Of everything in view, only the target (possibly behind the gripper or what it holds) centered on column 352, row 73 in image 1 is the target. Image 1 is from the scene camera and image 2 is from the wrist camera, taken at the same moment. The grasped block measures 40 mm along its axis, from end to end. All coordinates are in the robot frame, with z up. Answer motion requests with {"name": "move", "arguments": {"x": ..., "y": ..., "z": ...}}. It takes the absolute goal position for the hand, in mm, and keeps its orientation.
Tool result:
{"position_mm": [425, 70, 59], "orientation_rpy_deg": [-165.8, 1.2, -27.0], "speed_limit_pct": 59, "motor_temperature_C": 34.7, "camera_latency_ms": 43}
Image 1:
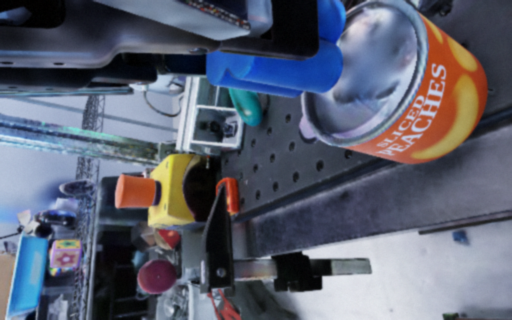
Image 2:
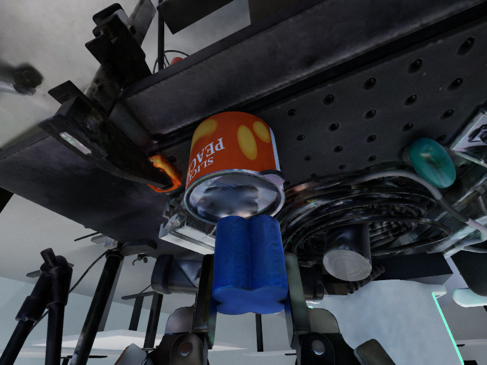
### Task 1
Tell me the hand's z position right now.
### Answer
59
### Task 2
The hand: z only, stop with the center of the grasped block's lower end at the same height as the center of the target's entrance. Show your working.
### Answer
Now at [425, 70, 59]
Move by [0, 0, -19]
x: 425 + 0 = 425
y: 70 + 0 = 70
z: 59 - 19 = 40
Answer: {"name": "move", "arguments": {"x": 425, "y": 70, "z": 40}}
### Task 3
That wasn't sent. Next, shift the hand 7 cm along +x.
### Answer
{"name": "move", "arguments": {"x": 495, "y": 70, "z": 59}}
